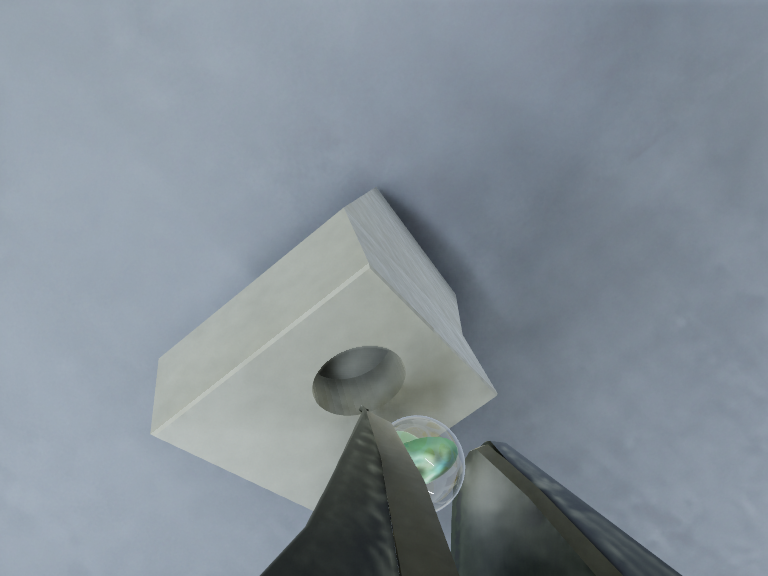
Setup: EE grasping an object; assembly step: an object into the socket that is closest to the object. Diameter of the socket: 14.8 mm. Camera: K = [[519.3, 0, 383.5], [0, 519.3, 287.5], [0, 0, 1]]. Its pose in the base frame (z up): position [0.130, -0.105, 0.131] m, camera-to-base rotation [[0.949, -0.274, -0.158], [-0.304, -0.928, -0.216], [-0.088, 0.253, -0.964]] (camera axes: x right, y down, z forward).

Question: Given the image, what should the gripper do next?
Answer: Swing the object's tail end 3.5 deg closer to the camera, pivoting on its leading end. Move the object 4.2 mm left and 7.9 mm closer to the camera. Then push it straight in.
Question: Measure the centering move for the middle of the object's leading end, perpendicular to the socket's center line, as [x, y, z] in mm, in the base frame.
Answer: [-3.3, 7.1, 4.4]
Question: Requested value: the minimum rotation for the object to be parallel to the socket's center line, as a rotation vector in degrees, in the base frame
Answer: [-3, 1, 1]
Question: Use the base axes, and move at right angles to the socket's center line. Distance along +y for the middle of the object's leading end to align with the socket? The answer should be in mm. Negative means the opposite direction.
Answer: 7.1
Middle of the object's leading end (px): [403, 425]
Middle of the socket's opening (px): [359, 382]
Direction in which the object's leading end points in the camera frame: [-0.26, -0.62, 0.74]
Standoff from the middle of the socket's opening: 4.6 mm
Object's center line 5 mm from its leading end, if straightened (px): [413, 451]
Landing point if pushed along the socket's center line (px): [395, 404]
